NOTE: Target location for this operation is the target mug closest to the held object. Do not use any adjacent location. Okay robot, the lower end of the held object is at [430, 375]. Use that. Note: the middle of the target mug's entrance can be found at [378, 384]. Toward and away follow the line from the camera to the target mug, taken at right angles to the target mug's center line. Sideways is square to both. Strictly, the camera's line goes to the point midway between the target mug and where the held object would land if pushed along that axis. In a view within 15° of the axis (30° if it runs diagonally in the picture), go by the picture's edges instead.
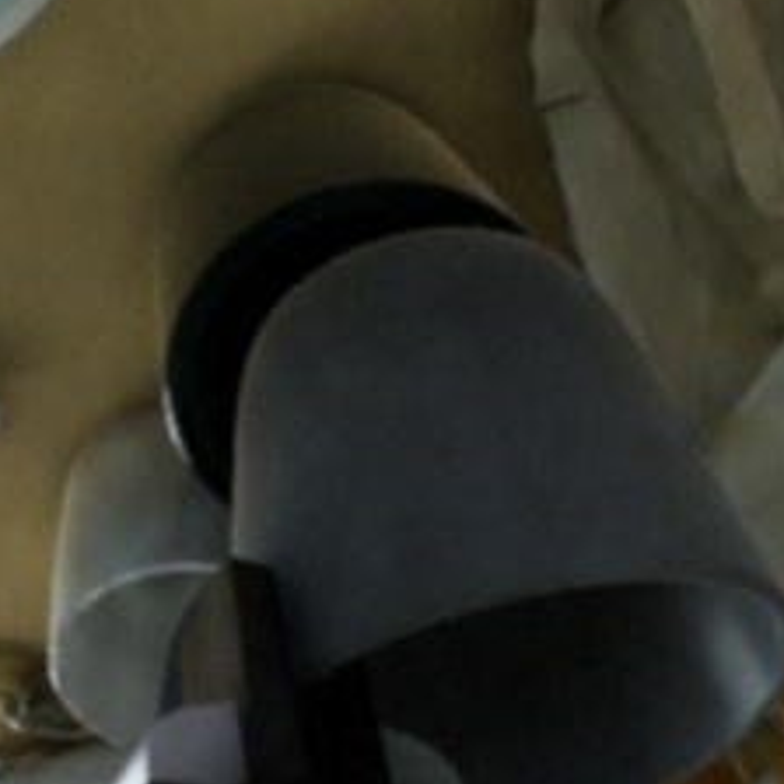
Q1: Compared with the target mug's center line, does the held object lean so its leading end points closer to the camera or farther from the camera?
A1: Closer
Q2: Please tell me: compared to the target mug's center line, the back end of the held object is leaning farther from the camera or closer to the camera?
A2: Farther
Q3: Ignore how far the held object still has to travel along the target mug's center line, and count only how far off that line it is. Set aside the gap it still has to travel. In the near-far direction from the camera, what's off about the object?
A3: It's too near the camera.
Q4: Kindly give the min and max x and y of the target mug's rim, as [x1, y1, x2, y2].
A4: [187, 207, 557, 535]
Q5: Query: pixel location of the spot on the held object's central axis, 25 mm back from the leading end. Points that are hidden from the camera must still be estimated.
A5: [454, 465]
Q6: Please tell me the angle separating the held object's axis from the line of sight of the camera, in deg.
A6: 45
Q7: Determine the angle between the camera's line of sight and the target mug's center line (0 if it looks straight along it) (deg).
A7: 32
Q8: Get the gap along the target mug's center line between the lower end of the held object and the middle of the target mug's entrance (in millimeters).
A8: 20
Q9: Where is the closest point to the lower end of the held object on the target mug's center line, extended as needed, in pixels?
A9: [399, 430]
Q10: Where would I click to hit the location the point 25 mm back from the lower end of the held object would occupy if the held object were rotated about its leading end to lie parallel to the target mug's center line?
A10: [465, 439]
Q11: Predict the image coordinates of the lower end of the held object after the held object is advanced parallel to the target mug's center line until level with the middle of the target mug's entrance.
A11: [406, 332]
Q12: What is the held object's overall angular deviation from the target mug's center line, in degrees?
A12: 14
